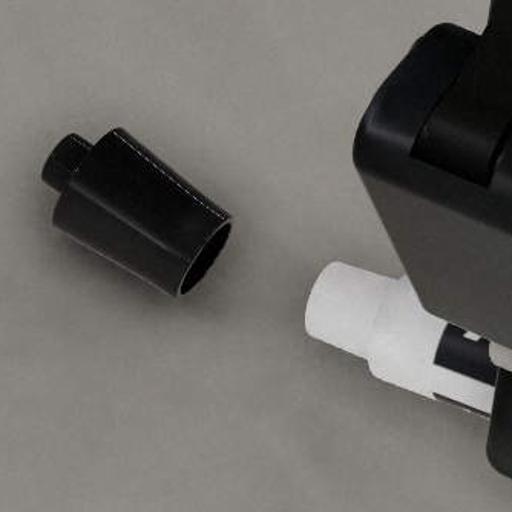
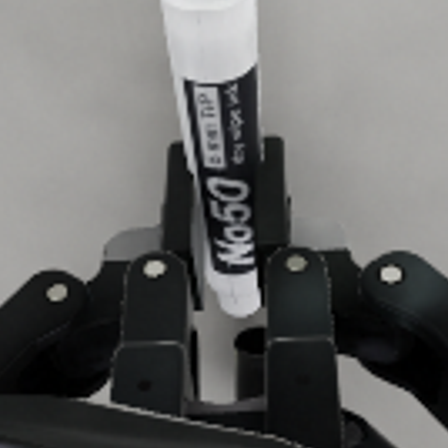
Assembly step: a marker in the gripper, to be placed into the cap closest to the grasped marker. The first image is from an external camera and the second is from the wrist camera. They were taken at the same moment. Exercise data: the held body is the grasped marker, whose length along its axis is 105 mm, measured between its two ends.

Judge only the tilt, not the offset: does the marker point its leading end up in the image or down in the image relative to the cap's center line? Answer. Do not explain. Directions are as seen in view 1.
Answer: down

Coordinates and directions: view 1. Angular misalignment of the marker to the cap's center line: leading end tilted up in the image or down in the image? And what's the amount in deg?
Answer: 13° down
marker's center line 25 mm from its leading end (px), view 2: (234, 245)
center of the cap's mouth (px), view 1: (205, 258)
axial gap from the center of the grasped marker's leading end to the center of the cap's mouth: 1.87 cm
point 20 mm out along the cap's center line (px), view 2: (254, 288)
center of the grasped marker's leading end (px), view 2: (240, 299)
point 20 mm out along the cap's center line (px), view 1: (311, 331)
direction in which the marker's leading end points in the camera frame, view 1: [-0.85, -0.32, 0.42]

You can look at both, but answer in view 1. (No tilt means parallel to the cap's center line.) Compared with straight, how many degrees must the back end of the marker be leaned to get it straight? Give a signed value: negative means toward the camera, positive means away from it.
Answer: +15°

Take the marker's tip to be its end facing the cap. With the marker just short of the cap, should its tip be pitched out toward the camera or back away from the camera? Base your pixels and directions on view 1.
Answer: Out toward the camera
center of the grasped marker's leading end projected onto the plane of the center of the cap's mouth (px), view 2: (245, 348)
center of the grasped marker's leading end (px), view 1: (325, 298)
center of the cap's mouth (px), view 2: (259, 340)
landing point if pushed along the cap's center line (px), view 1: (225, 230)
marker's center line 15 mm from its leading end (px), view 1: (411, 330)

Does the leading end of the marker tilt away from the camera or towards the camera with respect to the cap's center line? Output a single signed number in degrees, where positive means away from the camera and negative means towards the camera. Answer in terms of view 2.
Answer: 19

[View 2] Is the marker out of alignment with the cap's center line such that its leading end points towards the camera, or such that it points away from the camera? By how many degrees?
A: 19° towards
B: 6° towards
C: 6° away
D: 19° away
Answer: D
